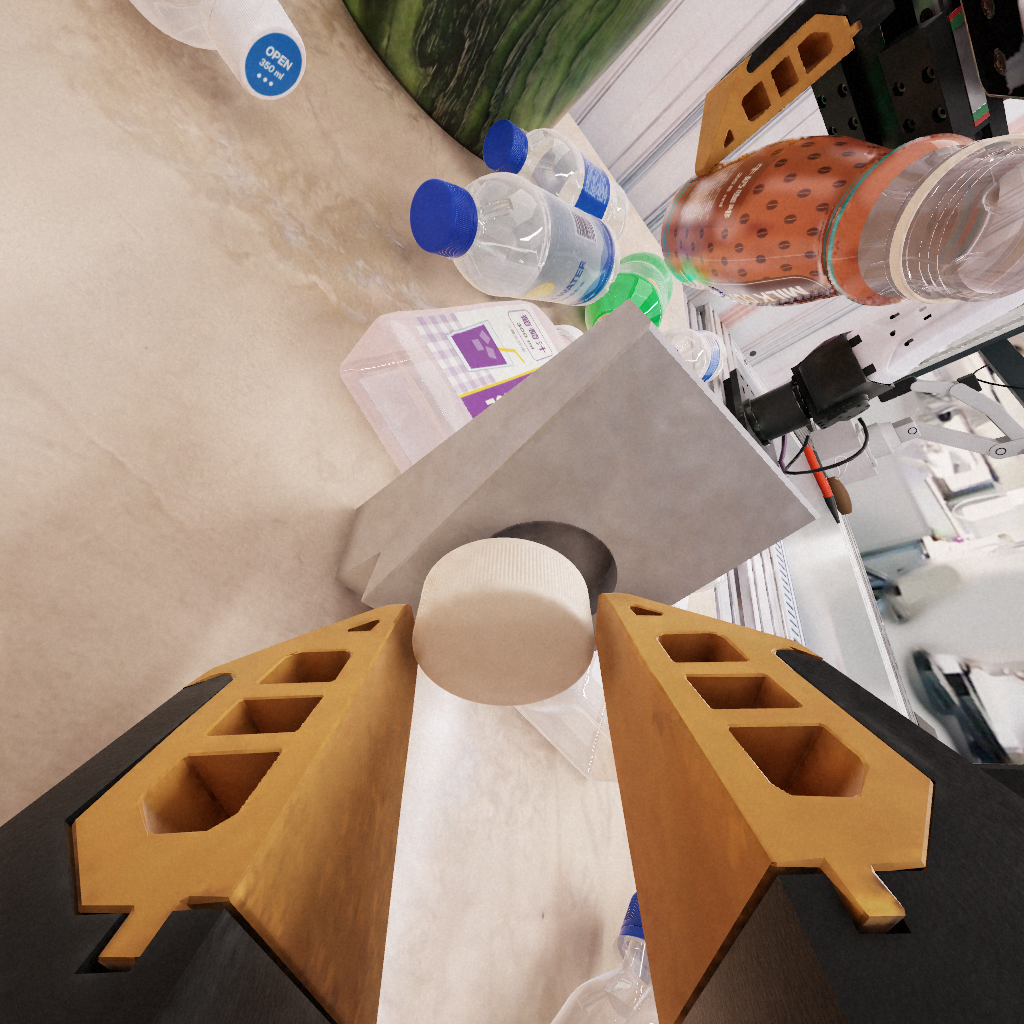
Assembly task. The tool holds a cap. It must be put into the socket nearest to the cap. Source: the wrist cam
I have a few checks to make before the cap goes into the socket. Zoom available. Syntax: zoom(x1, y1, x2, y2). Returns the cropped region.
zoom(280, 350, 690, 760)
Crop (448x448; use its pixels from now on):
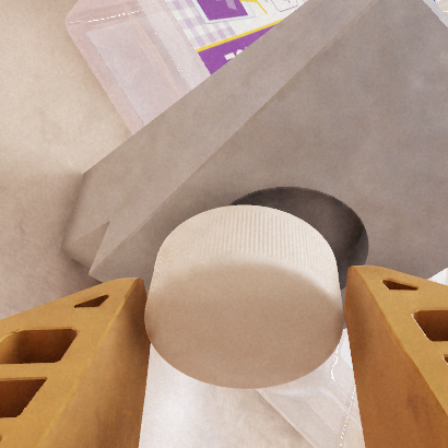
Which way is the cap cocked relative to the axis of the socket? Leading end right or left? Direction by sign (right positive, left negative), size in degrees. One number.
-1
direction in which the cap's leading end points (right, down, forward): [0.02, -0.55, 0.84]
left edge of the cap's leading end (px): x=156, y=276
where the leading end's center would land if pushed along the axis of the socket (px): x=248, y=234
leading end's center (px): x=246, y=276
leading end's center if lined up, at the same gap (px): x=287, y=294
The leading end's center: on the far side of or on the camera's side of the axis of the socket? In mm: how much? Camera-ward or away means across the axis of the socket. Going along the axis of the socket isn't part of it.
4.9 mm to the camera's side
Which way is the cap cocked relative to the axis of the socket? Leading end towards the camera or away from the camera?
away
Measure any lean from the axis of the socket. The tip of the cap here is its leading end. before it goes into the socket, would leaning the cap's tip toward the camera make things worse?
no
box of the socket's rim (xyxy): [205, 186, 368, 305]
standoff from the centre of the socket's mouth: 12.3 mm
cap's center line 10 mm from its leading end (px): x=244, y=316
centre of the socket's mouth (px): x=286, y=251
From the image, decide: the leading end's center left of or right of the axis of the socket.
left
